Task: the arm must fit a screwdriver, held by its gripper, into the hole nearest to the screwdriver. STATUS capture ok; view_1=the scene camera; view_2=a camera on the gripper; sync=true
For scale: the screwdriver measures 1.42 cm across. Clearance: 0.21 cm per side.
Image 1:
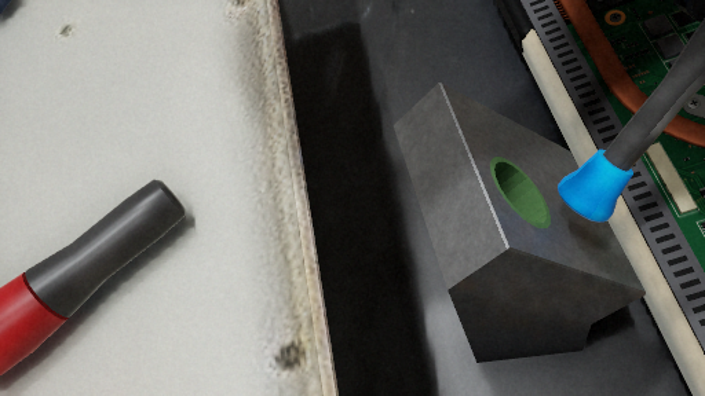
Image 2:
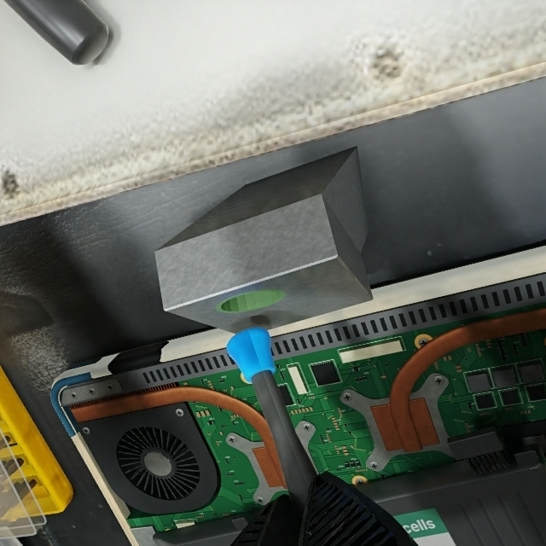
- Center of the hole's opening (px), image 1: [520, 191]
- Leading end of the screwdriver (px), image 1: [580, 204]
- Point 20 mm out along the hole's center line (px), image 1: [586, 143]
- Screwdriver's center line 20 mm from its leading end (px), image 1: [634, 140]
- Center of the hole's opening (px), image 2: [250, 301]
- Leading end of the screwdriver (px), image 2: [246, 337]
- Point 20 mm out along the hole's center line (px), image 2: [264, 365]
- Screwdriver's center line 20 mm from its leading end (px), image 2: [268, 394]
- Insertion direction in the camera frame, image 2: [-0.21, -0.93, 0.30]
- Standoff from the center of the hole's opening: 0.83 cm
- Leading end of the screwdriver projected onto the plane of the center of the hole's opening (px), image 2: [241, 312]
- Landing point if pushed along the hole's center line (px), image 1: [553, 223]
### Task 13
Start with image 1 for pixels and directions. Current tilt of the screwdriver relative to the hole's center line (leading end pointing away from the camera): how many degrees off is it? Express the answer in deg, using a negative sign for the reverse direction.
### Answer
1
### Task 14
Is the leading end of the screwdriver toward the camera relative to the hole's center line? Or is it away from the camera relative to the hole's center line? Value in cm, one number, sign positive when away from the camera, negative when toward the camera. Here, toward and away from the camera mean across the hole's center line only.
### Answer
0.44
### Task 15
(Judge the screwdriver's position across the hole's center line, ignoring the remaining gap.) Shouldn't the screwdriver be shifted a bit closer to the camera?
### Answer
Yes
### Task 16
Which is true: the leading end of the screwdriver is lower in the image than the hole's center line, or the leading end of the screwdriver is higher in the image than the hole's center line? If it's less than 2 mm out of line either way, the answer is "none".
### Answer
Lower
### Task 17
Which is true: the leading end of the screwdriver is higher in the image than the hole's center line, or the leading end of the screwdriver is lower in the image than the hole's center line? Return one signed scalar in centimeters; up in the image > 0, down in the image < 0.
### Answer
-1.09
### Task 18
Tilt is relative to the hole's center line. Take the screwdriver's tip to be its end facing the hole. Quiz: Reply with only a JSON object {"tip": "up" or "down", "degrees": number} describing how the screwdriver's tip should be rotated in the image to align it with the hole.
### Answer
{"tip": "up", "degrees": 15}
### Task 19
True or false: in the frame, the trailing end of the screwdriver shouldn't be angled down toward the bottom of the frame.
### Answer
False
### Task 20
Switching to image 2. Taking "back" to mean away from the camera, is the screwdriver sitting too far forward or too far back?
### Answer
too far back
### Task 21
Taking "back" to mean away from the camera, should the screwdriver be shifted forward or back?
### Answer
forward
